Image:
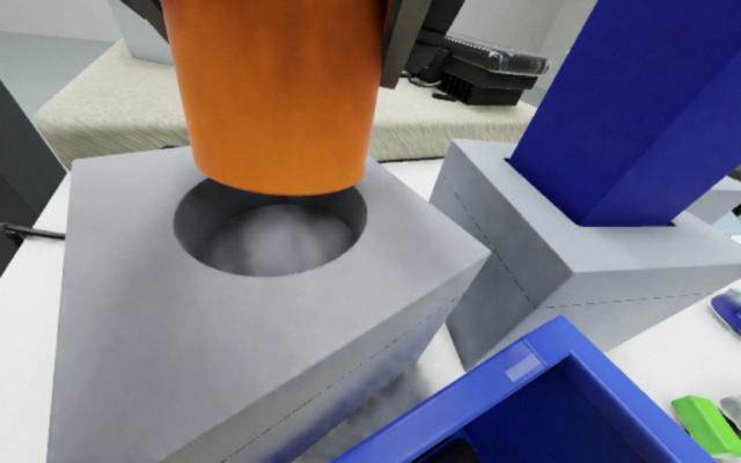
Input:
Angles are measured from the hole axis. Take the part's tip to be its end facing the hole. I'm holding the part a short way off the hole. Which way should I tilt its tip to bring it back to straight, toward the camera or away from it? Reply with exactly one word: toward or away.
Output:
away

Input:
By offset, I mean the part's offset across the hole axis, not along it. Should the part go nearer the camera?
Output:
Yes

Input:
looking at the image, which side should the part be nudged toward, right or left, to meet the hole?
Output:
left

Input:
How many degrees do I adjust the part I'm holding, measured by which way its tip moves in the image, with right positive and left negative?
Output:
3°
